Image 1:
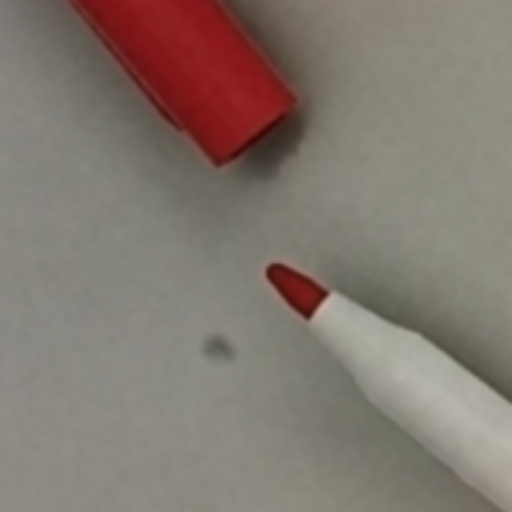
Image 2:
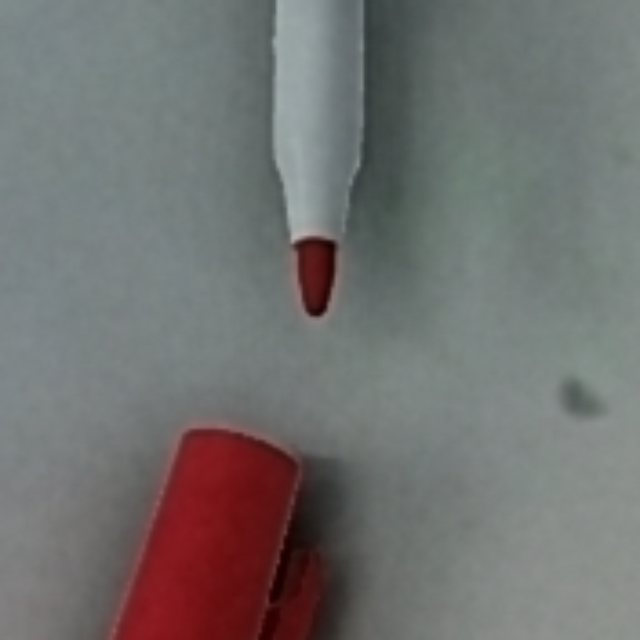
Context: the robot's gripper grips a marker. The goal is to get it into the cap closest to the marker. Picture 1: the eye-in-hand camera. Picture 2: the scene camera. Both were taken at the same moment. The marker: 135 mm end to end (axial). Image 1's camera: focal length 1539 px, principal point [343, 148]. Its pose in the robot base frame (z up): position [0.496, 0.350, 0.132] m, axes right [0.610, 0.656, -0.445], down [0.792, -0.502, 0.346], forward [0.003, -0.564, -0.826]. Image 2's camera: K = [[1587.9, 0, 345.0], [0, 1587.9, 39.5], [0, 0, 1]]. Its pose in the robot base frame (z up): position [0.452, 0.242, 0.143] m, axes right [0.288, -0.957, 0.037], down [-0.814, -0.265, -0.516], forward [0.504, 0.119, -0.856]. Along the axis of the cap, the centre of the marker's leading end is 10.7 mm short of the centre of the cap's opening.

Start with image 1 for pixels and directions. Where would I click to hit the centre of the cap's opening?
[259, 136]

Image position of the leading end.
[267, 266]

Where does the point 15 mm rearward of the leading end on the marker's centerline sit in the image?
[388, 361]

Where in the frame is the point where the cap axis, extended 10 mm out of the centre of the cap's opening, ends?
[321, 212]

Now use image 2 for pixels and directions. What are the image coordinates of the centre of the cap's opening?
[241, 451]

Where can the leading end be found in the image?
[315, 317]

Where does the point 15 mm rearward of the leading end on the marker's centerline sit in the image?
[317, 162]

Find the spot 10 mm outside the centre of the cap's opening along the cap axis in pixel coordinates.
[273, 345]

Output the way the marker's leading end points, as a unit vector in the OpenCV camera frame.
[0.00, 0.84, -0.54]

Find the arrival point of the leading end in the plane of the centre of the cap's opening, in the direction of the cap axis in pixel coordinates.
[281, 434]

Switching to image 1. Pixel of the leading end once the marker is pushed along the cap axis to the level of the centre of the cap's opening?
[198, 182]

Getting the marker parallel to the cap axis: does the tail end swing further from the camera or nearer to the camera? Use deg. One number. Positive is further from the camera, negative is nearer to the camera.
8

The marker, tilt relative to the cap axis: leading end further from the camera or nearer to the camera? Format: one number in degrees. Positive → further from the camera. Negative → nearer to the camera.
8

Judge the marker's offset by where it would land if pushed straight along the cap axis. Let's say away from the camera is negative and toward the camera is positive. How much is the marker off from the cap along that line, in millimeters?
+3.9 mm

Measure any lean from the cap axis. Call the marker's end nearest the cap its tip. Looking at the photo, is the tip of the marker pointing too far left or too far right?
It's pointing too far left.

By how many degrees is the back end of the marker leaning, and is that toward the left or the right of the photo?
12°, toward the right.

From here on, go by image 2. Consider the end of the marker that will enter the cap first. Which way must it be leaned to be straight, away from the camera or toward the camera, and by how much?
Away from the camera, 2°

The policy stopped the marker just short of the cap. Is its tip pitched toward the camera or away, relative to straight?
Its tip is pitched toward the camera.
